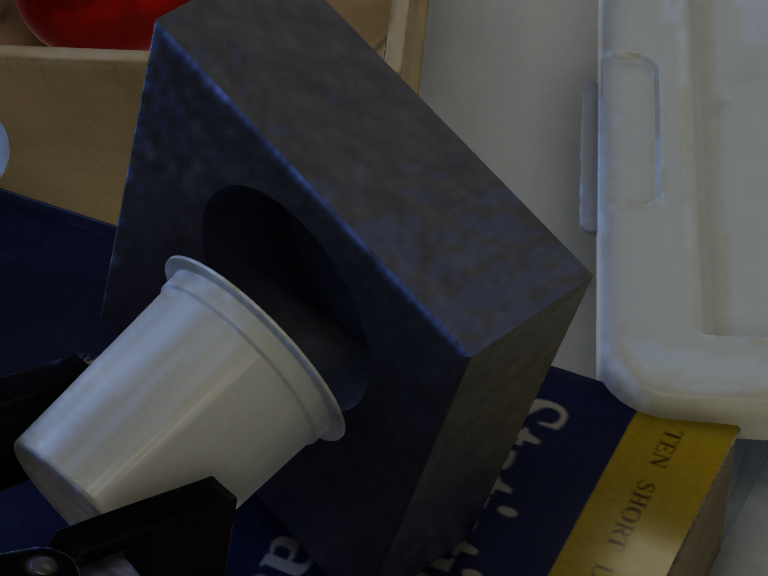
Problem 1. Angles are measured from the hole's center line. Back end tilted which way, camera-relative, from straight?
Away from the camera.
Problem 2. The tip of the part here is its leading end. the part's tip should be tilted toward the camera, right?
no
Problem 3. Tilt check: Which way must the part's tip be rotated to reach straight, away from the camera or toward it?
The tip must be rotated 12° away from the camera.
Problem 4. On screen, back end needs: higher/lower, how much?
Higher, 12°
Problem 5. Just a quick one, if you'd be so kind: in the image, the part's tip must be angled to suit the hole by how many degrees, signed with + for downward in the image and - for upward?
+12°
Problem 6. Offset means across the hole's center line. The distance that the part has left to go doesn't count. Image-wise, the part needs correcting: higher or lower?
Higher
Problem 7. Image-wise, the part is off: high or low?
Low
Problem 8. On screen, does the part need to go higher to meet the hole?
Yes
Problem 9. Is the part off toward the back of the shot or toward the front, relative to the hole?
Toward the back
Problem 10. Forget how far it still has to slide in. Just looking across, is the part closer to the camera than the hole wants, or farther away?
farther away
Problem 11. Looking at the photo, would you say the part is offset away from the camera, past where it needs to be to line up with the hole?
Yes
